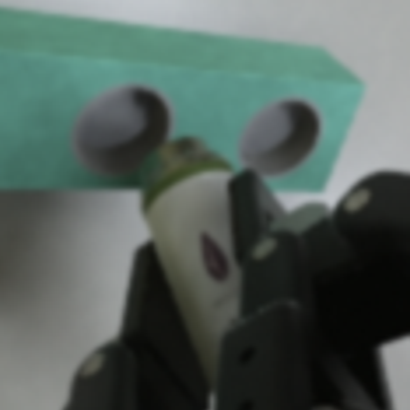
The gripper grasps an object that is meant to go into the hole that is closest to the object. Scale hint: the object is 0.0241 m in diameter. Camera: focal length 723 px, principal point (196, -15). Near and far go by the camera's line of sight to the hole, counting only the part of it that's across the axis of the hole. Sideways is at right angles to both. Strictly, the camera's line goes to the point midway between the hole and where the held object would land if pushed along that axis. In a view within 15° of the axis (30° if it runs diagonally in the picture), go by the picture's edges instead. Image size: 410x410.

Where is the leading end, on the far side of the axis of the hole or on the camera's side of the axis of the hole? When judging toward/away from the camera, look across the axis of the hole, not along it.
Far side

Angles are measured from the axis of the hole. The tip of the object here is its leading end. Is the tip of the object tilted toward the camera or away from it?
toward

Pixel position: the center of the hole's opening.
(124, 130)

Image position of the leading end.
(174, 160)

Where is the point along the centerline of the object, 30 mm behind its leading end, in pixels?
(223, 270)

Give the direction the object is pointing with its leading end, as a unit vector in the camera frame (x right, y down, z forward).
[-0.38, -0.65, 0.66]

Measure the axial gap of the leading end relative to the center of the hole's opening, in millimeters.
12.2 mm

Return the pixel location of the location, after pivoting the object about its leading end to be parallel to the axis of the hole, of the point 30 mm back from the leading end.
(224, 243)

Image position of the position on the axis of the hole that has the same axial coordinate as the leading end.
(139, 158)

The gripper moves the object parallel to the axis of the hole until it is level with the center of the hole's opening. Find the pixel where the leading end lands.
(158, 133)
